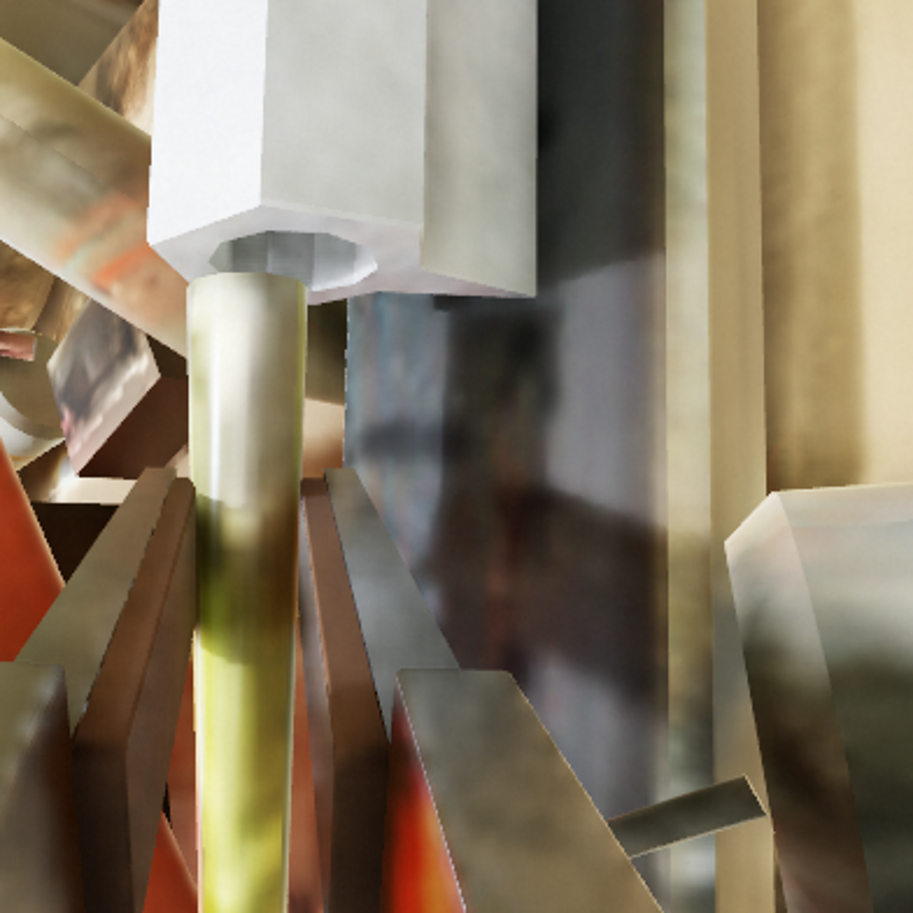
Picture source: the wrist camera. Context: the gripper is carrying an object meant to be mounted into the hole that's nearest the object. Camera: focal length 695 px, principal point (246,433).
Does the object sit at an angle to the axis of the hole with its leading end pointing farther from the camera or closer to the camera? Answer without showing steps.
closer
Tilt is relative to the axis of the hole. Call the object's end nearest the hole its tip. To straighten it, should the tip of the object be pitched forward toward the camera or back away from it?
The tip should be pitched back away from the camera.
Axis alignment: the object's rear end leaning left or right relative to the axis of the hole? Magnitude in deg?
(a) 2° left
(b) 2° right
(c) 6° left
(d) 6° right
b
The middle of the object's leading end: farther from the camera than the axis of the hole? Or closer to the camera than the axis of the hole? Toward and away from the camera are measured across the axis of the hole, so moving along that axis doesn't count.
farther
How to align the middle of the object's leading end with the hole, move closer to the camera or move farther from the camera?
closer
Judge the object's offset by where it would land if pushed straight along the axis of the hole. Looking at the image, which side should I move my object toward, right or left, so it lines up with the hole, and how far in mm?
Right, 5 mm
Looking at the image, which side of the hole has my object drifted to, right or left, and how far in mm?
Left, 5 mm
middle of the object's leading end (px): (247,288)
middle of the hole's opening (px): (292,264)
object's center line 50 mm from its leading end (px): (244,714)
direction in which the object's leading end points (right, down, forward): [0.01, -1.00, 0.03]
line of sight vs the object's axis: 77°
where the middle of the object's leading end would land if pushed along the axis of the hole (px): (248,270)
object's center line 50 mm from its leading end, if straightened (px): (229,724)
